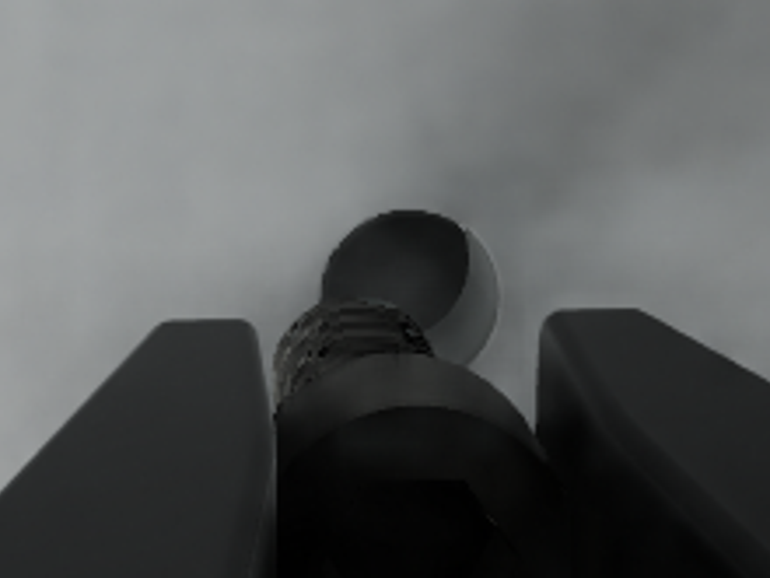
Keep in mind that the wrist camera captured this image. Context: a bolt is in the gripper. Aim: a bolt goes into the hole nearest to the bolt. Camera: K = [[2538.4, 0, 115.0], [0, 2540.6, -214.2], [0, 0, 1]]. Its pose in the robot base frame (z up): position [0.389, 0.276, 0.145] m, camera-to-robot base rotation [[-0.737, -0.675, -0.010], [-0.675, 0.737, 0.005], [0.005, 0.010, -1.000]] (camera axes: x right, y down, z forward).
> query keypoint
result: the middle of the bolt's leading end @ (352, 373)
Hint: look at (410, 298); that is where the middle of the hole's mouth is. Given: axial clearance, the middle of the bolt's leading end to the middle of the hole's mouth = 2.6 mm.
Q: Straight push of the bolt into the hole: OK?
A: Not yet. Shift the bolt 3.2 mm to the right and 3.2 mm toward the top of the picture. Then push it straight in.
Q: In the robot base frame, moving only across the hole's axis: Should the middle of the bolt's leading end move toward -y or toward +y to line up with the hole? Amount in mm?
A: -y, 4.5 mm
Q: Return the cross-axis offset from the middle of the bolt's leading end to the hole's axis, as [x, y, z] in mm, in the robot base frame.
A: [-0.2, -4.5, 0.0]
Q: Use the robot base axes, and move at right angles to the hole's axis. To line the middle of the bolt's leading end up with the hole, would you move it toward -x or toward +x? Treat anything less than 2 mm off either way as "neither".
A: neither
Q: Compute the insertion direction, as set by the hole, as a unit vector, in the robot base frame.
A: [0.00, 0.00, -1.00]
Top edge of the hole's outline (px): (410, 210)
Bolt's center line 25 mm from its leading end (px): (409, 538)
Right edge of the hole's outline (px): (498, 298)
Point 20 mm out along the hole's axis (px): (466, 396)
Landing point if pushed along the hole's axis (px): (347, 361)
